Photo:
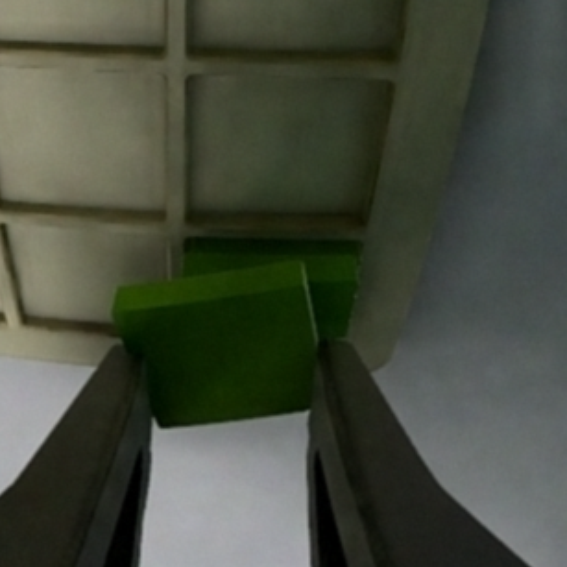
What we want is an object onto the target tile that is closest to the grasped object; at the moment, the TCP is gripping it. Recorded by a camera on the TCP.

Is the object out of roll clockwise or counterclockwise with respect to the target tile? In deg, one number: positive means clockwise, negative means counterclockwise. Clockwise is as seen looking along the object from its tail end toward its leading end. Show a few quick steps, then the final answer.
Across its leading end, its midline runs from (139, 349) to (314, 325)
Matched to the target tile, that would run from (136, 335) to (315, 339)
So it's rolled about 13° counterclockwise
So: -13
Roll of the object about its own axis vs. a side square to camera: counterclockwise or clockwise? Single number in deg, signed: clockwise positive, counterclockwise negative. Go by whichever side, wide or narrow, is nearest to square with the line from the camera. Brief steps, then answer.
Across its leading end, its midline runs from (139, 349) to (314, 325)
Square to the camera, that would run from (136, 337) to (315, 337)
So it's rolled about 12° counterclockwise
So: -12
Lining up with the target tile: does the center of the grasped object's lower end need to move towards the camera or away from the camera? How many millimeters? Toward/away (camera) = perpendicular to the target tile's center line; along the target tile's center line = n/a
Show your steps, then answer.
Leading end at (225, 339), target tile at (265, 334)
Gap along the axis ≈ 5.3 mm
Pushed straight on, it lands at (226, 310)
Its miss has a component of 23.9 px towards the camera
Scale that way ≈ 4.03 px/mm
Offset = 23.9 / 4.03 = 5.9 mm
So: Away, 5.9 mm
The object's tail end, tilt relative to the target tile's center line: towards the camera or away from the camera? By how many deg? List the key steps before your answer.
Leading end at (225, 339)
10 mm back along its center line: (225, 391)
If it were straight, that would be at (223, 397)
The difference has a component of 5.9 px towards the camera
At about 3.92 px/mm, that's 5.9 / 3.92 = 1.5 mm
Its tail end leans asin(1.5 / 10) = 9° that way, so its leading end points away from the camera
So: Towards, 9°
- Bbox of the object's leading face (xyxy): [114, 257, 325, 403]
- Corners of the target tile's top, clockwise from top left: (179, 278), (360, 280), (337, 379), (181, 376)
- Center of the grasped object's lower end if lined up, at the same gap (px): (265, 362)
